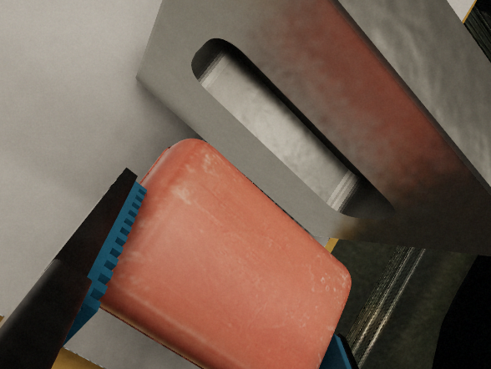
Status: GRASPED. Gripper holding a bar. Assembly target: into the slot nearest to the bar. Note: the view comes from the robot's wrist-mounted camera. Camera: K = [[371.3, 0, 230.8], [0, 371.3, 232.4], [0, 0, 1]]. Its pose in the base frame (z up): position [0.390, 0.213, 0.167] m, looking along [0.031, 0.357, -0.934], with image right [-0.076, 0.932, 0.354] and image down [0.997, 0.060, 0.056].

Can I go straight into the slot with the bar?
Not yet. Swing the bar's back end 5 deg left and 12 deg to the far side, pivoting on its leading end. Turn it 2 deg counterclockwise, as seen from its back end. Shift the bar 6 mm left and 10 mm to the near side. Then guide it straight in.
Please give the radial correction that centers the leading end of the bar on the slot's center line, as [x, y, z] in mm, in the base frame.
[-4.7, -7.2, 7.2]
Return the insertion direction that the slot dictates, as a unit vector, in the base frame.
[-0.84, 0.54, 0.00]
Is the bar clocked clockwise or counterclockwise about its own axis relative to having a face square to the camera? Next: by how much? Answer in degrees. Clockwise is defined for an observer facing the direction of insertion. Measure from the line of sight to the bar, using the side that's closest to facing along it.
26 deg clockwise
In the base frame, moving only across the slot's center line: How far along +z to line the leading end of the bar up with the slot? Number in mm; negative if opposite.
7
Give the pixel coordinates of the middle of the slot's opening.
[293, 143]
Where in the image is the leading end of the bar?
[266, 211]
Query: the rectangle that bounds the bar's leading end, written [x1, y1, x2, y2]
[182, 136, 344, 268]
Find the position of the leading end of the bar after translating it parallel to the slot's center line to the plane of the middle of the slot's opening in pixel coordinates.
[300, 163]
